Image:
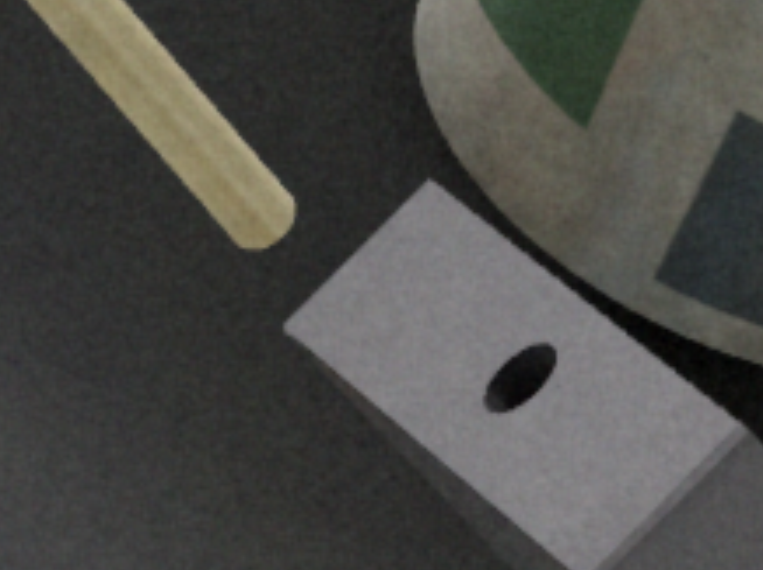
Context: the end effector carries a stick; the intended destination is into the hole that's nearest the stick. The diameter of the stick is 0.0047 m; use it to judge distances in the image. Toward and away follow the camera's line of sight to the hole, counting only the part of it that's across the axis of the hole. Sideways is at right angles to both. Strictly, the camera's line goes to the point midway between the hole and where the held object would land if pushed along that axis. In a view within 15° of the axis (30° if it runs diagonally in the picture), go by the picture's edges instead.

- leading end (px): (271, 228)
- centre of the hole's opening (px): (520, 378)
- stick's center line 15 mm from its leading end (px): (140, 76)
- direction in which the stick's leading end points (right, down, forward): [0.55, 0.65, 0.53]
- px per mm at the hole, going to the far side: 7.0
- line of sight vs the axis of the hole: 62.0°
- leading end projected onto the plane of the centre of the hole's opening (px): (465, 431)
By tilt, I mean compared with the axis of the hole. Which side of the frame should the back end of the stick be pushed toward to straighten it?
Left
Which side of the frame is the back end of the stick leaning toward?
Right
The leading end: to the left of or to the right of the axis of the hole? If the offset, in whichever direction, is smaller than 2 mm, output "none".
left
